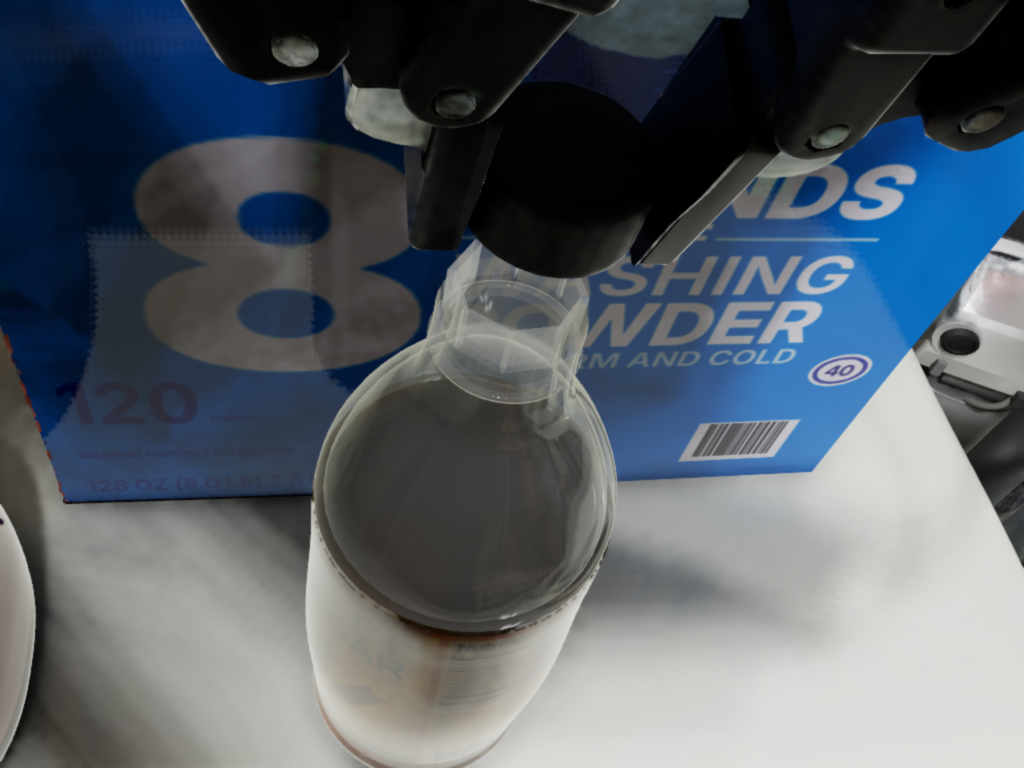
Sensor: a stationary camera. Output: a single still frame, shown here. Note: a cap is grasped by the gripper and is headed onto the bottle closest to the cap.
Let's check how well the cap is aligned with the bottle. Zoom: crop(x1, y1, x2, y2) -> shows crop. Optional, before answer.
crop(360, 10, 750, 400)
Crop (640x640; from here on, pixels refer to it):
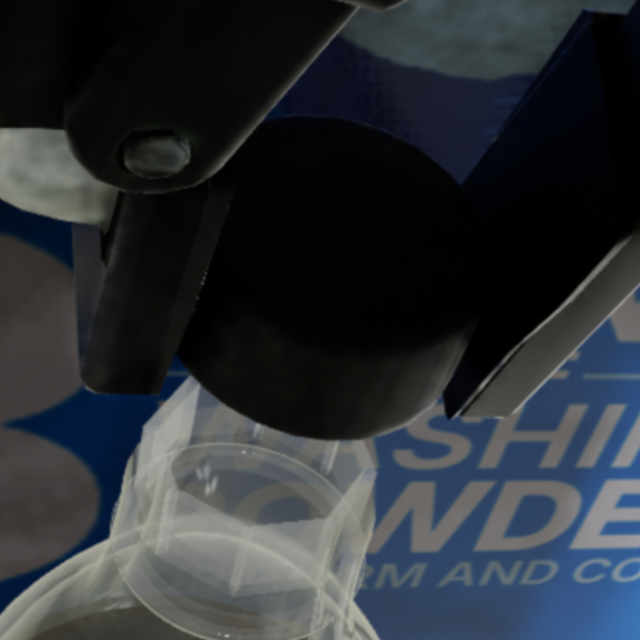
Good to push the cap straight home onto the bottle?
No. Swing the cap's upper end 4.4° to the left and 6.2° away from the viewer, pivoting on its lower end. Move the cap 1.4 mm to the left and 3.5 mm toward the viewer. Then guide it straight on.
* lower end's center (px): (309, 317)
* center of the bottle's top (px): (260, 448)
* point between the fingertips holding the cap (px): (286, 325)
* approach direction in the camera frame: [-0.17, 0.60, 0.78]
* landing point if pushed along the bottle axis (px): (279, 429)
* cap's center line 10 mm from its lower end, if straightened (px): (331, 236)
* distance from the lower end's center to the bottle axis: 3.7 mm
